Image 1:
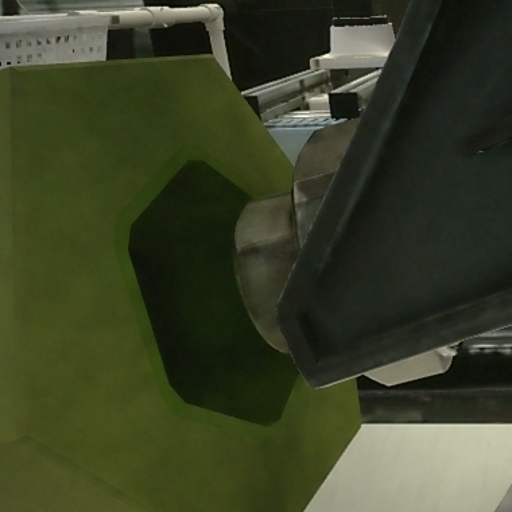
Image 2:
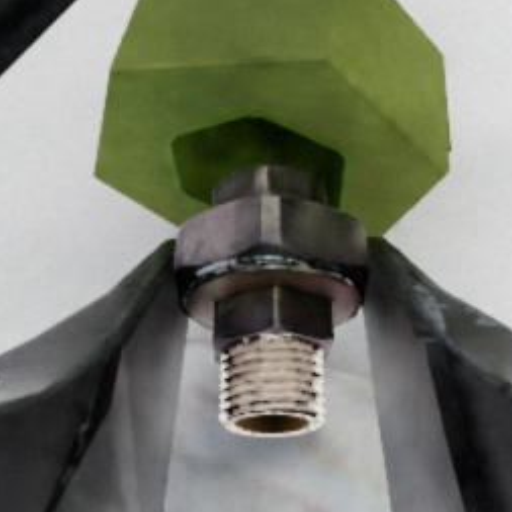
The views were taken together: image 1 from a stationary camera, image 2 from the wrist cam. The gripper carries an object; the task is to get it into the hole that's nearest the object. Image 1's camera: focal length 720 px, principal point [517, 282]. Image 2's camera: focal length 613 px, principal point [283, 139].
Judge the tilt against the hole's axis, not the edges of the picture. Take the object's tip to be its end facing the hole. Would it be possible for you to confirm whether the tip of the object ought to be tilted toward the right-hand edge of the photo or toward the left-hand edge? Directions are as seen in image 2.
It ought to be tilted toward the right-hand edge.

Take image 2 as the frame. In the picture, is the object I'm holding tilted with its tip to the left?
Yes

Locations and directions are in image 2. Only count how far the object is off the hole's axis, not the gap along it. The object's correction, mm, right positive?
-3.7 mm

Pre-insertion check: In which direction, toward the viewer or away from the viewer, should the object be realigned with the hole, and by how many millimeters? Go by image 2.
Away from the viewer, 0.9 mm
